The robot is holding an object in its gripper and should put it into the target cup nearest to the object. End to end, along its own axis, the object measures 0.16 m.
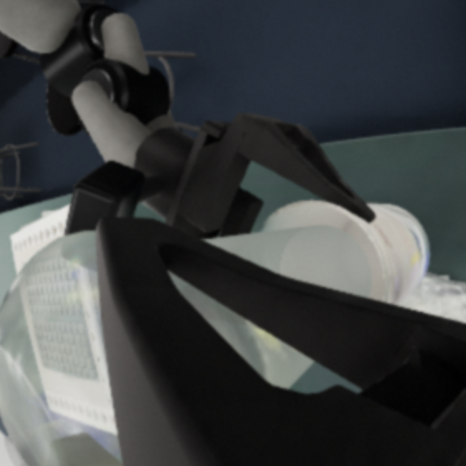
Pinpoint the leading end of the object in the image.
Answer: (323, 275)
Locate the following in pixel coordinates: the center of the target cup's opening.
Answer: (311, 281)
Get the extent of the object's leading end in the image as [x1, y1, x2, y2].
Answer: [280, 224, 371, 324]
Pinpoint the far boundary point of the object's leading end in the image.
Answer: (284, 291)
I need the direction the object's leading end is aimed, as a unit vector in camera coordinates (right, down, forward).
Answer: [0.59, -0.21, 0.78]
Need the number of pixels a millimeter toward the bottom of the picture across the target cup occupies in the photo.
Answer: 1.8
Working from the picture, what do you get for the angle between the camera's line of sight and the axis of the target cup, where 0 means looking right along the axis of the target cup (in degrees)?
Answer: 31°
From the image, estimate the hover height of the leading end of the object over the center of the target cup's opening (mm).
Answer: 7.3 mm
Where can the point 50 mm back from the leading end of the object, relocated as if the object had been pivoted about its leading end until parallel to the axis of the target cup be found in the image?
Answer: (269, 297)
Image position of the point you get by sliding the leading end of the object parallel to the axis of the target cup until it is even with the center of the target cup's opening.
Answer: (329, 273)
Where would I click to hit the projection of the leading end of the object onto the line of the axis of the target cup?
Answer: (304, 284)
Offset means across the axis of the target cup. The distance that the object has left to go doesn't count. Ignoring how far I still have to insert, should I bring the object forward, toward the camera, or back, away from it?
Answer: I should bring it back.
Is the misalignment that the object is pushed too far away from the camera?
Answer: No
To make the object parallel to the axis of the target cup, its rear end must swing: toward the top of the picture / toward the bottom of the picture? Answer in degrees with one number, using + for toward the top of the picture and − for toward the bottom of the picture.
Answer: +3
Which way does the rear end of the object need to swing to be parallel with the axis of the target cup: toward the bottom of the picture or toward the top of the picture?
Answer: Up
